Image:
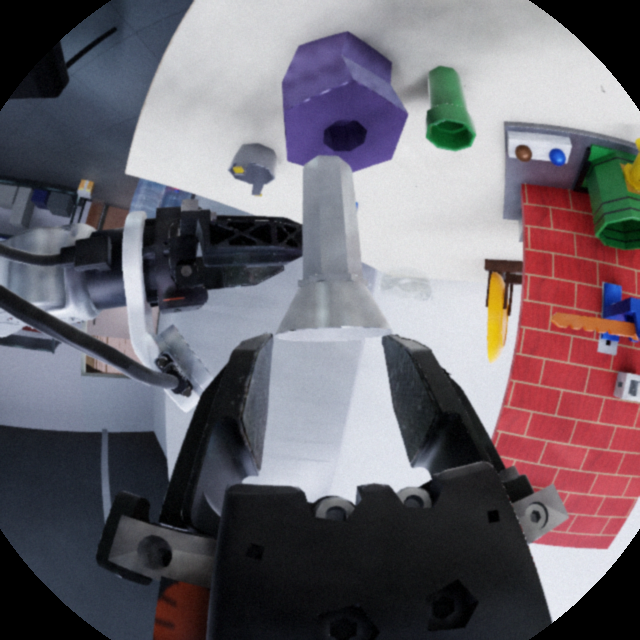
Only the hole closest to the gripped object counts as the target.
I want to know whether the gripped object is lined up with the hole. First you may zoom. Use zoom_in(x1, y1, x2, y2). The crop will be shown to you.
zoom_in(120, 10, 440, 330)
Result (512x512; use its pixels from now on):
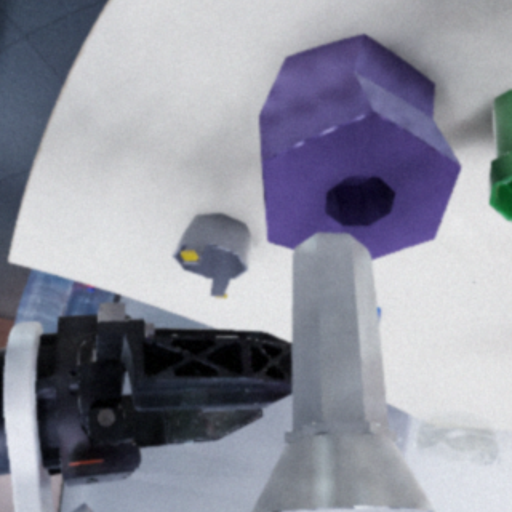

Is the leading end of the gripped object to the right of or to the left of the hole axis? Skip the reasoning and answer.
Left

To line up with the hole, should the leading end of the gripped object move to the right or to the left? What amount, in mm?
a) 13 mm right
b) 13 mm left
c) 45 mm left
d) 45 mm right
a

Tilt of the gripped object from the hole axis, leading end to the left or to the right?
Right

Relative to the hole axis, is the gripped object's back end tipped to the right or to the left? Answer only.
Left

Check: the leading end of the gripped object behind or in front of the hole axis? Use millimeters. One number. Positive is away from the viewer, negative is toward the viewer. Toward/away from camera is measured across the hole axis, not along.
-5

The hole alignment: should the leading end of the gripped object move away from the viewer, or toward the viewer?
Away

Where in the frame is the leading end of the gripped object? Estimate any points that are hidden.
(330,255)

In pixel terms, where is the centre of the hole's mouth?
(360,202)

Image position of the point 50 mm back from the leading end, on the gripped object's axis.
(338,407)

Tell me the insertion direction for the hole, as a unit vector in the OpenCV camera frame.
[-0.11, -0.98, 0.19]

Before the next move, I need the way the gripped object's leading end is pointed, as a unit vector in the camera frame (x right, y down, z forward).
[-0.03, -0.99, 0.17]

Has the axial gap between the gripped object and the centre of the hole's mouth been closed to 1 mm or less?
No

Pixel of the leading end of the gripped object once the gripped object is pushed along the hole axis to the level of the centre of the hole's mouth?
(319,200)
